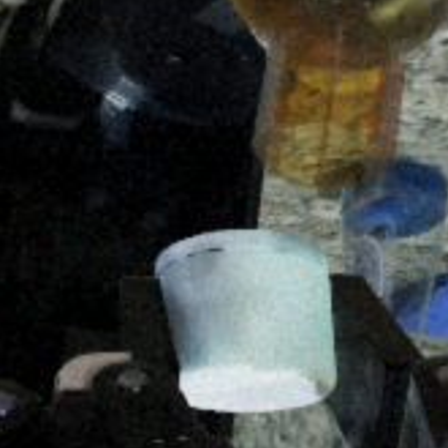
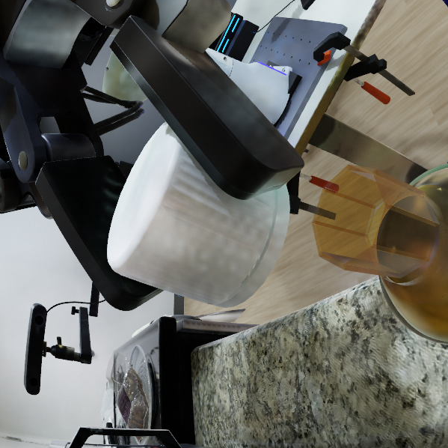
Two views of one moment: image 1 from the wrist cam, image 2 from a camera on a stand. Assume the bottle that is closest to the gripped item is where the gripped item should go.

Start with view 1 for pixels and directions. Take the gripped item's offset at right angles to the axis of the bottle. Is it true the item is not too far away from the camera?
No

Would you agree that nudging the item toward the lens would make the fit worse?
No

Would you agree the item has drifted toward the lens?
No

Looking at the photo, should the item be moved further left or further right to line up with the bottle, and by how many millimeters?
Further right, 11.7 mm

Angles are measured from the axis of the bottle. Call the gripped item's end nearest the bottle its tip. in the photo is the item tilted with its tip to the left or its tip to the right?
left

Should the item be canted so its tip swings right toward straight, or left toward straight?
Right
